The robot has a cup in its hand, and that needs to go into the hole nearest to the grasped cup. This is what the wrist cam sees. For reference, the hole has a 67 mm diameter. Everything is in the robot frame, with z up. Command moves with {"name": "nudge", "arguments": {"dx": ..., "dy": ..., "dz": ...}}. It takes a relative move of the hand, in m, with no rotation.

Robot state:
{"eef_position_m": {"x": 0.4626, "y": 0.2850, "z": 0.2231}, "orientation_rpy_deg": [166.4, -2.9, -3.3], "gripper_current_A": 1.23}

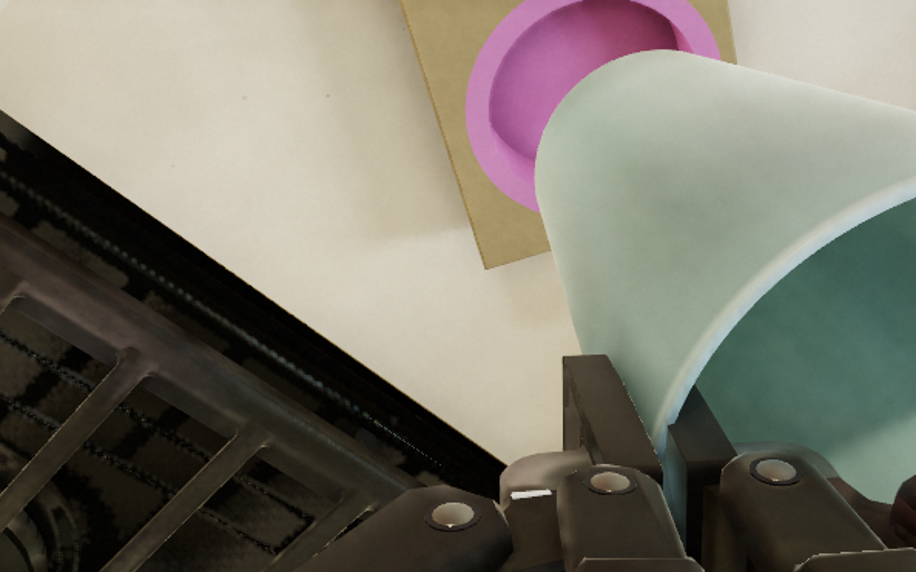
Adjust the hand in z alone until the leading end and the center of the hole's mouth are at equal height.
{"name": "nudge", "arguments": {"dx": 0.0000, "dy": 0.0000, "dz": -0.0825}}
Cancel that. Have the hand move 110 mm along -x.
{"name": "nudge", "arguments": {"dx": -0.1100, "dy": 0.0000, "dz": 0.0000}}
